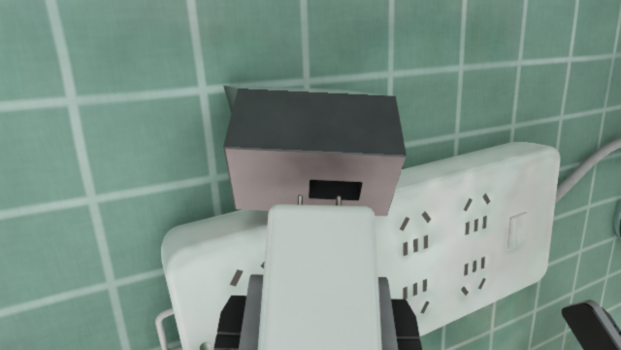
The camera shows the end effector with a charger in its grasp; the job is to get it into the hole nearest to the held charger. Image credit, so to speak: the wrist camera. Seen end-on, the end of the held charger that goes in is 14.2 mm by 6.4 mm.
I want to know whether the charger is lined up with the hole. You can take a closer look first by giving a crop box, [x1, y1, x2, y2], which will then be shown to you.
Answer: [160, 70, 440, 350]
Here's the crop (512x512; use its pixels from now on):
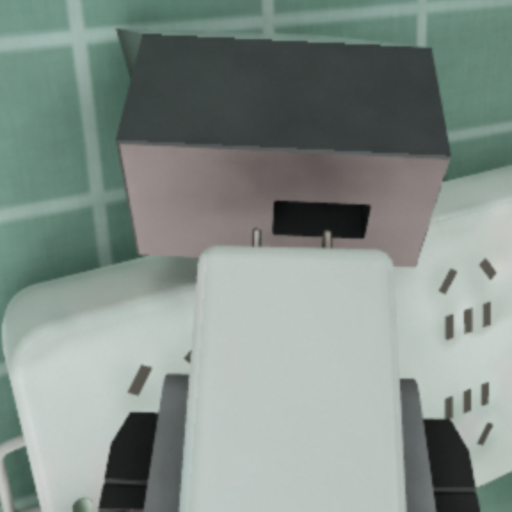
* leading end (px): (291, 235)
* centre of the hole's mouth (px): (320, 220)
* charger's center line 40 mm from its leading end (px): (288, 469)
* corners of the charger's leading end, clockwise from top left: (252, 227), (332, 229), (329, 242), (253, 241)
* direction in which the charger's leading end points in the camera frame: [0.02, -0.90, 0.44]
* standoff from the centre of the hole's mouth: 7.5 mm
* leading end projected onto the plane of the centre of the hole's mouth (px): (292, 203)
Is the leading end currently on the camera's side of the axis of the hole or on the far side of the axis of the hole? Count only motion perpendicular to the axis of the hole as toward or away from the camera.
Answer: camera's side
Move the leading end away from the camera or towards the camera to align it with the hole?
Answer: away
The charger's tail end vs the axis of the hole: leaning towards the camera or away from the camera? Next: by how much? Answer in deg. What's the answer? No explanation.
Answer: away, 15°
